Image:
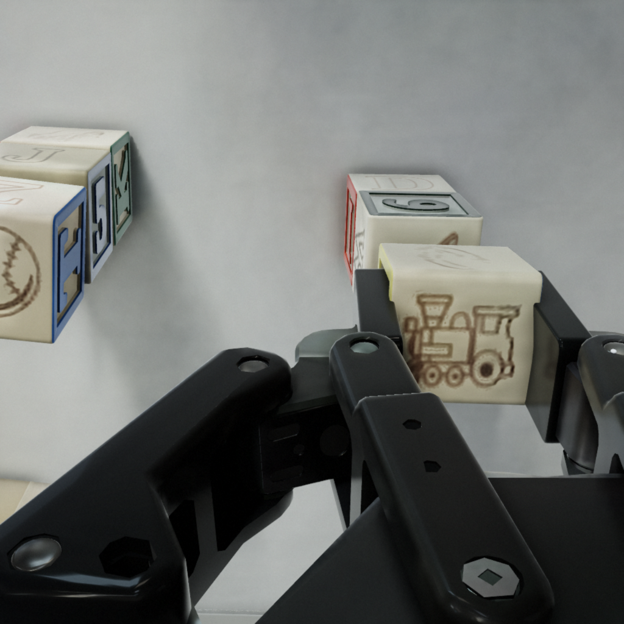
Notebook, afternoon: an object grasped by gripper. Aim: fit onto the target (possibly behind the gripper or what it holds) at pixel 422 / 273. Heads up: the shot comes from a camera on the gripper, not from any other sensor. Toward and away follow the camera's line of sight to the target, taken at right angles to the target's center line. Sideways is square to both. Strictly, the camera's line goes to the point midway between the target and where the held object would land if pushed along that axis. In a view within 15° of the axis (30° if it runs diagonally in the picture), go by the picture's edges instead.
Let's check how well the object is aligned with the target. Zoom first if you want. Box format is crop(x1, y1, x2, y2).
crop(300, 130, 570, 400)
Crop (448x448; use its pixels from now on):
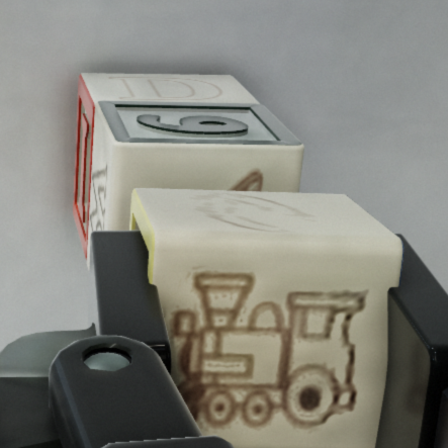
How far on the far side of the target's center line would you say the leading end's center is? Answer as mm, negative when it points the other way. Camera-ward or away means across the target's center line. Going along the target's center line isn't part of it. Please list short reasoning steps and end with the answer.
Leading end at (230, 285), target at (202, 238)
Gap along the axis ≈ 20.2 mm
Pushed straight on, it lands at (204, 239)
Its miss has a component of 1.9 px away from the camera
Scale that way ≈ 5.87 px/mm
Offset = 1.9 / 5.87 = 0.3 mm
Answer: +0.3
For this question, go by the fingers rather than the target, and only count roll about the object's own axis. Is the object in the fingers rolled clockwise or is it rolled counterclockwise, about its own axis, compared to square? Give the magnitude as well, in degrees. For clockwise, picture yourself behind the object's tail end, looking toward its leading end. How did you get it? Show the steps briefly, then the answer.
Across its leading end, its midline runs from (125, 282) to (334, 289)
Square in the fingers, that would run from (125, 285) to (334, 286)
So it's rolled about 2° clockwise
Answer: 2° clockwise
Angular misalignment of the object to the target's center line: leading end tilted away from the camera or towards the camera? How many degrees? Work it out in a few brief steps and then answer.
Leading end at (230, 285)
20 mm back along its center line: (255, 328)
If it were straight, that would be at (262, 342)
The difference has a component of 15.1 px towards the camera
At about 7.01 px/mm, that's 15.1 / 7.01 = 2.2 mm
Its tail end leans asin(2.2 / 20) = 6° that way, so its leading end points away from the camera
Answer: 6° away
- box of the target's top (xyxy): [103, 141, 307, 328]
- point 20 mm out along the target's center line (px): (228, 283)
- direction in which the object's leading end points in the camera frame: [0.00, -0.28, 0.96]
